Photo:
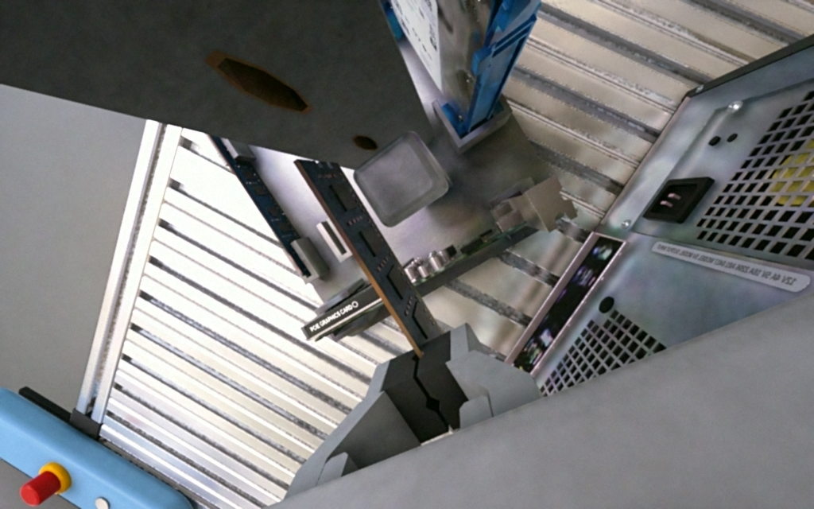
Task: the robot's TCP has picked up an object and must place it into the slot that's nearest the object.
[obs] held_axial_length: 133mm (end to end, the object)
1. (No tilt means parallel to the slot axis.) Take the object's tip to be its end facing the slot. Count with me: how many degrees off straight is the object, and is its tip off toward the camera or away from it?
5 degrees, toward the camera.
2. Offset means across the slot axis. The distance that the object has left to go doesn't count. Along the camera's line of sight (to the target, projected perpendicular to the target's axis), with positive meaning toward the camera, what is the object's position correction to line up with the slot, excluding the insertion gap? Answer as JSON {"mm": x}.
{"mm": 14.2}
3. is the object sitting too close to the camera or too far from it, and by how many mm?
too far from the camera, 14.2 mm
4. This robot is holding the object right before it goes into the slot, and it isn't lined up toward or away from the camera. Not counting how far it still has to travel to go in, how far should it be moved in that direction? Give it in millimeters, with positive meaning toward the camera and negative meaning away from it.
+14.2 mm
